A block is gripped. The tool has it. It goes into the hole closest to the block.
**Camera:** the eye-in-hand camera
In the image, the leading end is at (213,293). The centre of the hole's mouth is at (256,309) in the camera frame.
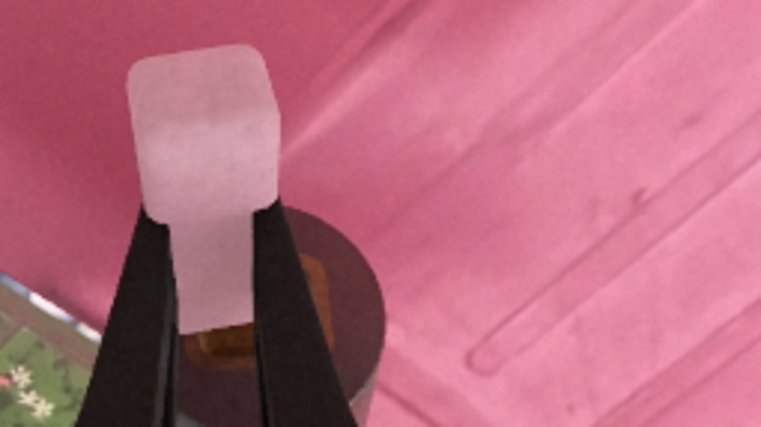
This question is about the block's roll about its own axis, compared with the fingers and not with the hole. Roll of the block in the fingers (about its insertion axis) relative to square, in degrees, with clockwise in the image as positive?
-9°
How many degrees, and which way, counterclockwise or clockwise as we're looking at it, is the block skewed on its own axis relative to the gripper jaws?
9 degrees counterclockwise
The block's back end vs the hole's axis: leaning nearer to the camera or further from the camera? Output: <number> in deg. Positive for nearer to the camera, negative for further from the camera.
0
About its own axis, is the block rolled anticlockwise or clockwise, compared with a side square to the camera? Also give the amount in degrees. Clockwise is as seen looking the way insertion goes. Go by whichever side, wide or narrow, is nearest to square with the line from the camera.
7 degrees anticlockwise
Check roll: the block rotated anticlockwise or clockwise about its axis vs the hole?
anticlockwise
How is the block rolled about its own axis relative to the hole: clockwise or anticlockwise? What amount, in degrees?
9 degrees anticlockwise
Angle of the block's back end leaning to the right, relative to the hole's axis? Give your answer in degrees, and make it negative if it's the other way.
0
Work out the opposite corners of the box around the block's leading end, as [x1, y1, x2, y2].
[156, 248, 273, 341]
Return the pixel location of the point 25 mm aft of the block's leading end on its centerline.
(208,203)
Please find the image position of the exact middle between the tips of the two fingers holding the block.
(211,205)
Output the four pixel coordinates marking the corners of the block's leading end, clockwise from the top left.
(156,265), (255,248), (273,322), (168,341)
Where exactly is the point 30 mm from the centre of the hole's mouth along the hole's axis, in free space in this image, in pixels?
(257,205)
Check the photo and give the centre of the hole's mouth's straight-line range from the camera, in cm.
15.7 cm
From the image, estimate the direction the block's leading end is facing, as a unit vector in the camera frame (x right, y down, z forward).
[0.03, 0.67, 0.74]
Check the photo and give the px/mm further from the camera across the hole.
5.7
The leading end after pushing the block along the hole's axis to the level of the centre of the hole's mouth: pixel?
(214,313)
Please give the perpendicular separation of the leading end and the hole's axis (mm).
6.8
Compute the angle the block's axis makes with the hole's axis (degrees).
0
